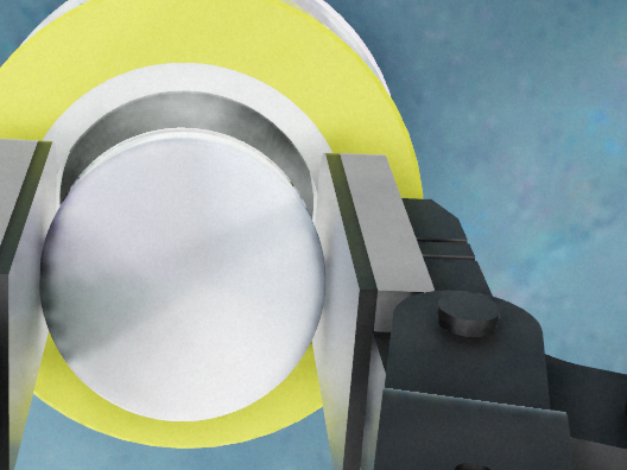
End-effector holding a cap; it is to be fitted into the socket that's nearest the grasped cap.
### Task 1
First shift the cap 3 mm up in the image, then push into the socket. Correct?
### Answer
Not yet. Tilt the cap's back end 4° down in the image, pivoting on its leading end. Then make that move, and slide it straight in.
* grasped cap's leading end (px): (183, 252)
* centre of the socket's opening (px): (184, 221)
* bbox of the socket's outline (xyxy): [49, 90, 320, 349]
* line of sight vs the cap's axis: 9°
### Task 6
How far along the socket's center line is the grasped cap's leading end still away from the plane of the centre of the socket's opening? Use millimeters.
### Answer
Can't tell exactly when looking along the axis: probably 0 to 15 mm. A side view would settle it.
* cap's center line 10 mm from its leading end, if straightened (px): (182, 273)
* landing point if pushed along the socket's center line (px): (184, 248)
